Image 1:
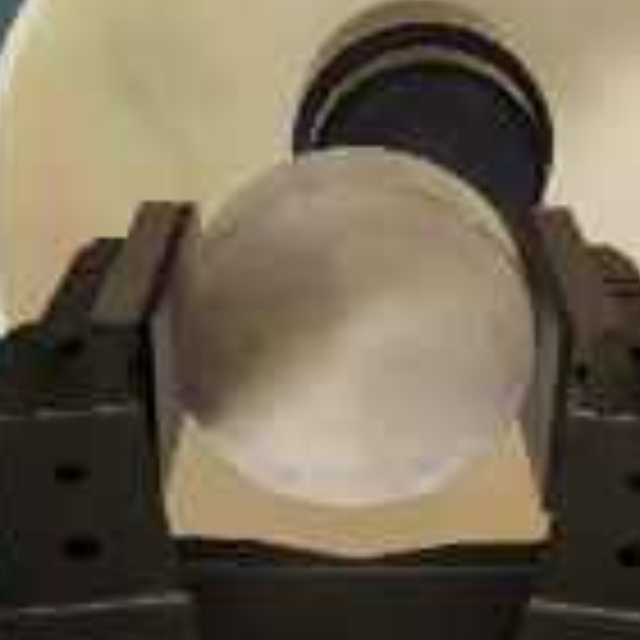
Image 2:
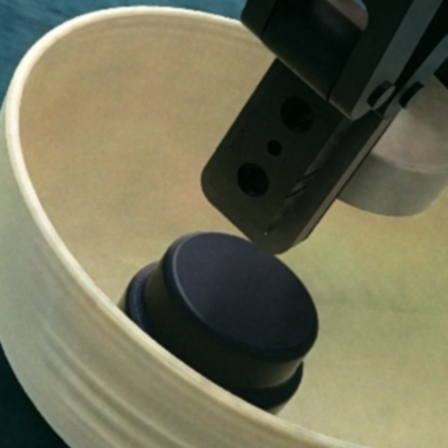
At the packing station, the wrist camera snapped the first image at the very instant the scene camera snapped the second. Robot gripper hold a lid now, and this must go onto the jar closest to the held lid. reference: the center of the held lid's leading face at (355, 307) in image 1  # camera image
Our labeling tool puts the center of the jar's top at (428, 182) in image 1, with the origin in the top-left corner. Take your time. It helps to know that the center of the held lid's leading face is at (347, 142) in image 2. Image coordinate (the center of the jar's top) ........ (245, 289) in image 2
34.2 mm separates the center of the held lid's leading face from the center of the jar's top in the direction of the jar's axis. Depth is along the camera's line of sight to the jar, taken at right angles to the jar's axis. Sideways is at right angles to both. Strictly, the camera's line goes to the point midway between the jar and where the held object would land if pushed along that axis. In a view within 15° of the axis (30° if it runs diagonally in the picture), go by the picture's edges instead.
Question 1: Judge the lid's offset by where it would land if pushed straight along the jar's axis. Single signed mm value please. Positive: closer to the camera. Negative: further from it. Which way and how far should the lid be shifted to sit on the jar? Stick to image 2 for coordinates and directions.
10.9

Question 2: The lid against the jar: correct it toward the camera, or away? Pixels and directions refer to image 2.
toward the camera

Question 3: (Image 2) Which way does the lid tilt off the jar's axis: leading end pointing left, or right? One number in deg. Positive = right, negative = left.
-1
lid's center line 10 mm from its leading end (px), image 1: (355, 346)
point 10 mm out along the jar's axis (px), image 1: (433, 208)
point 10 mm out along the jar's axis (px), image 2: (269, 255)
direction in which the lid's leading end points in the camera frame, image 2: [-0.40, 0.67, 0.62]
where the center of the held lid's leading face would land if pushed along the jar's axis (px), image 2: (262, 262)
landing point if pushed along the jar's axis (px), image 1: (354, 200)

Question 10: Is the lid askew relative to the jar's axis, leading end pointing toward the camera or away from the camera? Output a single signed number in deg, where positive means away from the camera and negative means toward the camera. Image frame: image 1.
1
